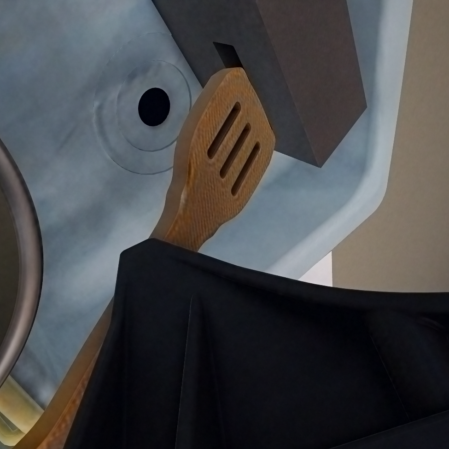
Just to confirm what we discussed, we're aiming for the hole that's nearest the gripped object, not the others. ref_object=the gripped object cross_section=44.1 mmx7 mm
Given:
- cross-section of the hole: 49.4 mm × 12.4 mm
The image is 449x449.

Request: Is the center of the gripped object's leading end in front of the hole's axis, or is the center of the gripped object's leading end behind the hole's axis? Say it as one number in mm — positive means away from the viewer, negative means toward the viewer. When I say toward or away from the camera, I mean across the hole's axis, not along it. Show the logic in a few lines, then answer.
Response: Leading end at (254, 104), hole at (245, 89)
Gap along the axis ≈ 13.0 mm
Pushed straight in, it lands at (273, 80)
Its miss has a component of 25.8 px toward the viewer
Scale that way ≈ 1.13 px/mm
Offset = 25.8 / 1.13 = 22.8 mm
So: -22.8
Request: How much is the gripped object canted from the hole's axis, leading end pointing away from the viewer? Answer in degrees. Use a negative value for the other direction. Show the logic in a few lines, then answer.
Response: If it were straight, the gripped object would be seen about 65° from end-on
It's seen about 50° from end-on
Its back end leans 65 - 50 = 15° toward the viewer, so its leading end points away from the viewer
So: +15
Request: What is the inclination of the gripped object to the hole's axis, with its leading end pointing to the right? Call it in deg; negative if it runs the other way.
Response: -7
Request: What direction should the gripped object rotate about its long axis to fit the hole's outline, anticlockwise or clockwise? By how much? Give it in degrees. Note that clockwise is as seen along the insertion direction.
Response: 4 deg clockwise
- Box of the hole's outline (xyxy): [212, 41, 272, 130]
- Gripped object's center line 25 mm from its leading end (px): (227, 151)
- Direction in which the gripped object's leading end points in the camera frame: [0.42, -0.82, 0.39]
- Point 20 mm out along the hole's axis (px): (217, 122)
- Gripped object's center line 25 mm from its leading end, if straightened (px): (215, 152)
